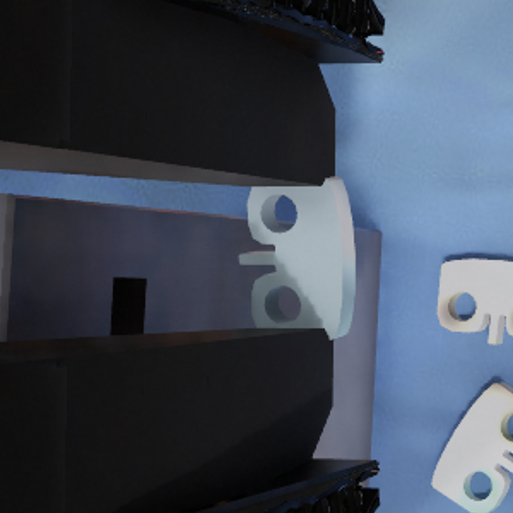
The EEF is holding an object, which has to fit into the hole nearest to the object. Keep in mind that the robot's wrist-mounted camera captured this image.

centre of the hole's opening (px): (124, 374)
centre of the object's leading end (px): (246, 257)
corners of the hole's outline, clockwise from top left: (113, 277), (146, 278), (135, 468), (101, 474)
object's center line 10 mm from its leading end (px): (329, 257)
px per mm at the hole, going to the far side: 4.9
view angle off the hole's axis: 60°
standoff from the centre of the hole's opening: 11.8 mm
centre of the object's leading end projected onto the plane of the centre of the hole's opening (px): (148, 253)
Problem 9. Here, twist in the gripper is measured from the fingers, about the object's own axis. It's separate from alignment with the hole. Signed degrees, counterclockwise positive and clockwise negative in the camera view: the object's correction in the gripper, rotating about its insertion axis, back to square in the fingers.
-7°
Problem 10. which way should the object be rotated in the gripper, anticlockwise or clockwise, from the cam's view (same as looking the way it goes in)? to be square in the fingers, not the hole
clockwise
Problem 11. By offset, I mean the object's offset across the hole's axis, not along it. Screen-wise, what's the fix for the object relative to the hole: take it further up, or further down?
Take it further down on the screen.
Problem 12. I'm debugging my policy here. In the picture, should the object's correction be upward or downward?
Downward
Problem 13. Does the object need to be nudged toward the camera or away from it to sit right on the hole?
Toward it
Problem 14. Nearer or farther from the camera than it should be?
farther
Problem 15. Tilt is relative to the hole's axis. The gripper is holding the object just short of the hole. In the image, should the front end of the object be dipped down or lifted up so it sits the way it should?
up
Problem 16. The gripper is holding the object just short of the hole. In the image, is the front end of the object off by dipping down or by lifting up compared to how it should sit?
down
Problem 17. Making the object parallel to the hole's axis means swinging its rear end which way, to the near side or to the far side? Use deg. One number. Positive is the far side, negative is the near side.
1
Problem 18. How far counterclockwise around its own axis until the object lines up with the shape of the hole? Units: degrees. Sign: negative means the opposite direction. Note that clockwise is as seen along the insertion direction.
-8
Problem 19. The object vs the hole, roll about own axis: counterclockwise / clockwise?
counterclockwise
